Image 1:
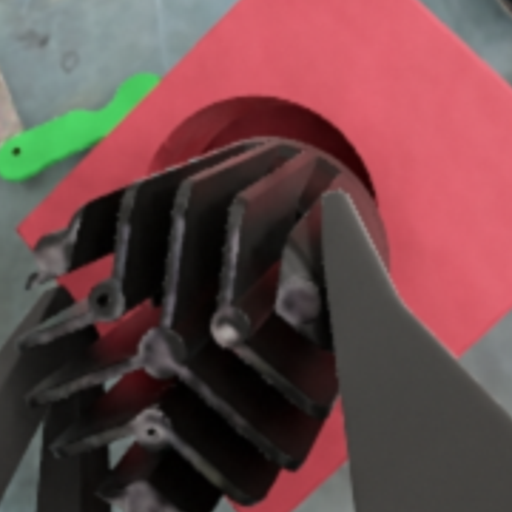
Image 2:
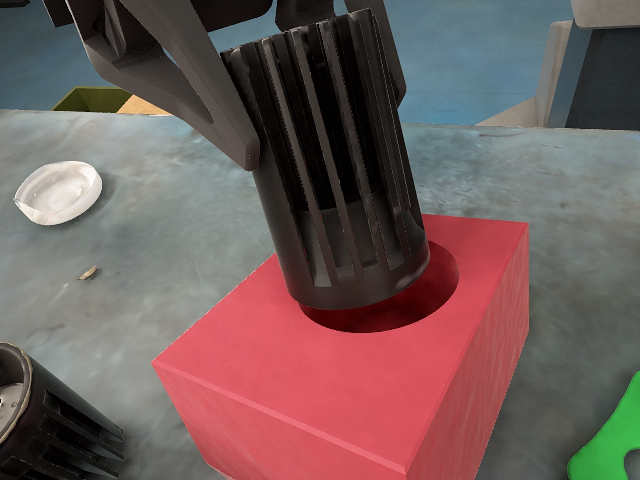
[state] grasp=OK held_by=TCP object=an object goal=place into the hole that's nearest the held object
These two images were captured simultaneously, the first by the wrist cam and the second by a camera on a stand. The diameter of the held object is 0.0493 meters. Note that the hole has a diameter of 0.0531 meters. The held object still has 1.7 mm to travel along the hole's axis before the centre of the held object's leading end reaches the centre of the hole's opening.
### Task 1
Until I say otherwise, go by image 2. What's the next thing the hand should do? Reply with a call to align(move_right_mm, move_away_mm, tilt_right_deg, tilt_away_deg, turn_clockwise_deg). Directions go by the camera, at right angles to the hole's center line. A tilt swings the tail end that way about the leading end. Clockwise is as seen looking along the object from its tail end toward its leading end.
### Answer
align(5.3, -6.4, 2, -3, 0)
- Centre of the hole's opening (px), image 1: (254, 219)
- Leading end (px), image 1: (270, 255)
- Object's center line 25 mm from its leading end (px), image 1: (245, 278)
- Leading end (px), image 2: (356, 265)
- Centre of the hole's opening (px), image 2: (375, 277)
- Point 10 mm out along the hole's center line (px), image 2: (369, 251)
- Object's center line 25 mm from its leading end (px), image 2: (338, 198)
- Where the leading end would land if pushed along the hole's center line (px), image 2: (357, 269)
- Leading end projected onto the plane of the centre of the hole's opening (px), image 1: (272, 254)
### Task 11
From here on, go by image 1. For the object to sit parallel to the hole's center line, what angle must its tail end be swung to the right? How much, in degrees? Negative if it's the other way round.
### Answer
-1
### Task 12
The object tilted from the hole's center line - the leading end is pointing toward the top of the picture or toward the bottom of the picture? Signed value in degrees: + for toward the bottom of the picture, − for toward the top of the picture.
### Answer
-3
